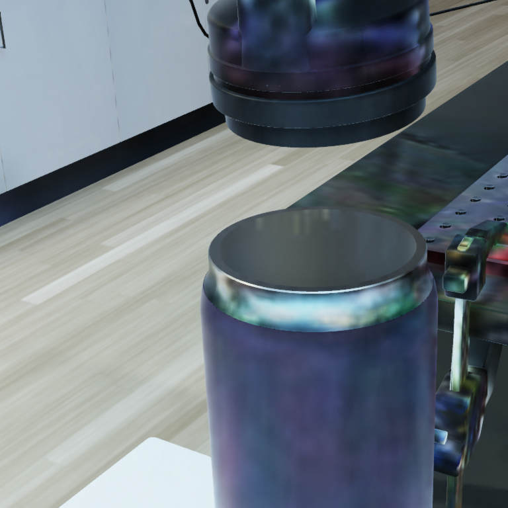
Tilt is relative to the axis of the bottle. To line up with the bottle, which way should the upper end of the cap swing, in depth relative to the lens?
Away from the lens
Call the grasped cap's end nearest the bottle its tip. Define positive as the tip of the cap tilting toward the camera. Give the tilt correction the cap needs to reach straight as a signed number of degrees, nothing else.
5
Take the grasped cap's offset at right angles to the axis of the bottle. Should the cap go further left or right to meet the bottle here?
left
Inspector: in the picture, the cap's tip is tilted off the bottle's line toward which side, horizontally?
Right
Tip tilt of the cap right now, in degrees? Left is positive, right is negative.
-3°
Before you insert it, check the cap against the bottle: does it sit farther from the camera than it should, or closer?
Farther
